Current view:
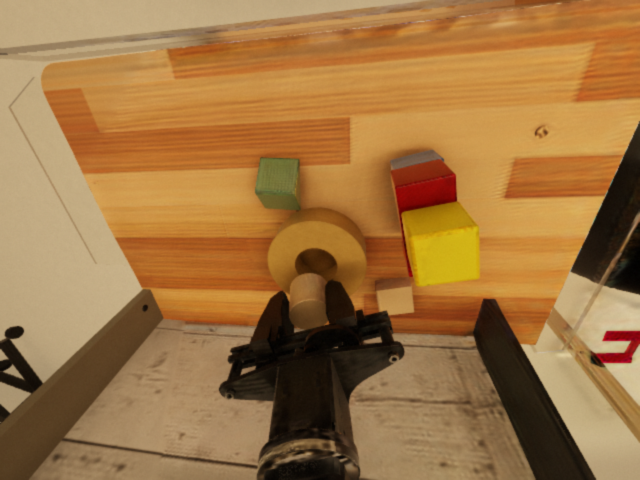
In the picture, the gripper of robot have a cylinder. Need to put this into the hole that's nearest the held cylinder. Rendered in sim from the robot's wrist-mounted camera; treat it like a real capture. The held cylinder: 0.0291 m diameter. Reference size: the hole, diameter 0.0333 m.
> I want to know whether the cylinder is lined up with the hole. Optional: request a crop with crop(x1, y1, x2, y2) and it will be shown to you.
crop(230, 230, 340, 340)
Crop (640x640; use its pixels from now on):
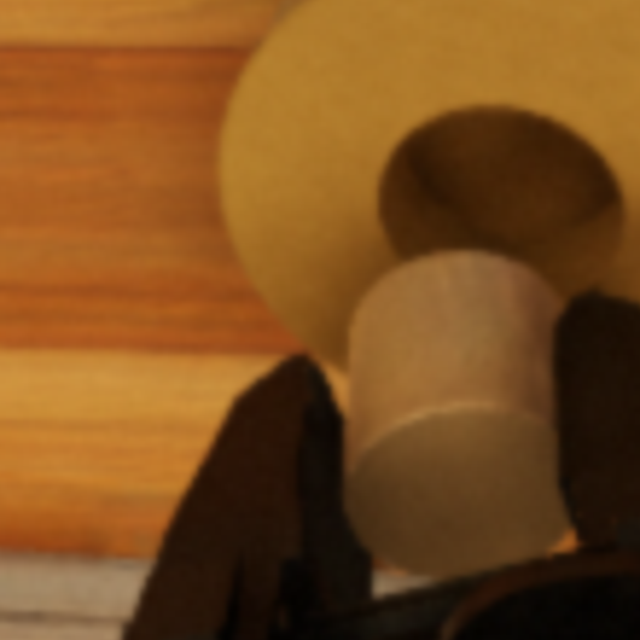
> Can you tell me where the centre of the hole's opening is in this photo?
(500, 212)
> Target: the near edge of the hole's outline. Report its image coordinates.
(525, 109)
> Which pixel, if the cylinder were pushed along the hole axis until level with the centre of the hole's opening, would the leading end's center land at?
(469, 295)
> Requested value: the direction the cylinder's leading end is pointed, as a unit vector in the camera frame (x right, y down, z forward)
[-0.06, -0.52, 0.85]
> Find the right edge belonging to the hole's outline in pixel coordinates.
(622, 242)
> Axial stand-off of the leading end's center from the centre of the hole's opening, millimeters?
8 mm
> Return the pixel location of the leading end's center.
(460, 334)
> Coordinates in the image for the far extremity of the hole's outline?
(477, 308)
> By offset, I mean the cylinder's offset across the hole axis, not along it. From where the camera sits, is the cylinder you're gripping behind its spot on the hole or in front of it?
Behind
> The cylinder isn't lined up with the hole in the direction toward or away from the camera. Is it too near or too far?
Too far
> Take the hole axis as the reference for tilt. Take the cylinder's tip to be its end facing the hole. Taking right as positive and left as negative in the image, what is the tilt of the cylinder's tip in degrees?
-10°
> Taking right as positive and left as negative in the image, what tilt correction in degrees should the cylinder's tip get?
10°
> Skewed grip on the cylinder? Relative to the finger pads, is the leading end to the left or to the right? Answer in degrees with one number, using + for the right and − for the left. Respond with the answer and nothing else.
0
